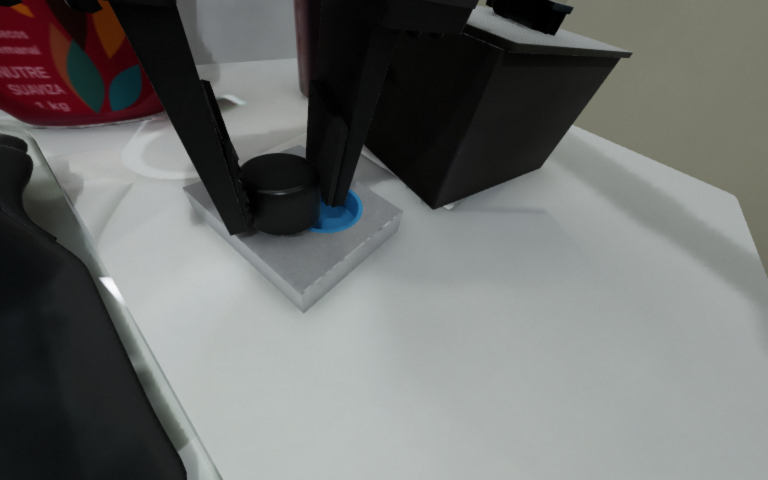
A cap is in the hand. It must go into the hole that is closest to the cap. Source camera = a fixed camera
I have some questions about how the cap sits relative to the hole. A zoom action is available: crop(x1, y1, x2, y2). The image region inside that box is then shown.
crop(110, 20, 410, 320)
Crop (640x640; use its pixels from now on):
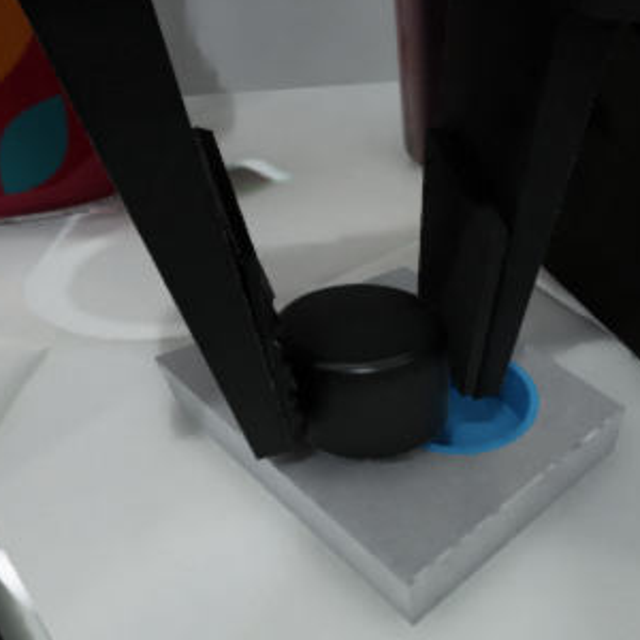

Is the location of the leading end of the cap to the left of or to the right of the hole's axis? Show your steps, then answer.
Lower end at (375, 409), hole at (459, 394)
Gap along the axis ≈ 2.9 mm
Pushed straight in, it lands at (376, 418)
Its miss has a component of 83.5 px to the left
Scale that way ≈ 4.24 px/mm
Offset = 83.5 / 4.24 = 19.7 mm
So: left

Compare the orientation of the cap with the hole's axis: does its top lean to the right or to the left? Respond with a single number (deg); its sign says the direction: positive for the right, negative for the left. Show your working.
Lower end at (375, 409)
20 mm back along its center line: (362, 334)
If it were straight, that would be at (364, 337)
The difference has a component of 2.2 px to the left
At about 5.2 px/mm, that's 2.2 / 5.2 = 0.4 mm
Its top leans asin(0.4 / 20) = 1° that way, so its lower end points to the right
So: -1

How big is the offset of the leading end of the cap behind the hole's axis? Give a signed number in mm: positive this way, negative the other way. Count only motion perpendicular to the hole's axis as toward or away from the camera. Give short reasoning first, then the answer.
Lower end at (375, 409), hole at (459, 394)
Gap along the axis ≈ 2.9 mm
Pushed straight in, it lands at (376, 418)
Its miss has a component of 20.6 px toward the viewer
Scale that way ≈ 2.78 px/mm
Offset = 20.6 / 2.78 = 7.4 mm
So: -7.4

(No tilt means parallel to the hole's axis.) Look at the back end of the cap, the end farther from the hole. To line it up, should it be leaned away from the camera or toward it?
Toward it
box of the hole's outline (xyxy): [382, 350, 530, 447]
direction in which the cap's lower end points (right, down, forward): [-0.14, 0.69, 0.71]
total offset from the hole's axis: 21.1 mm
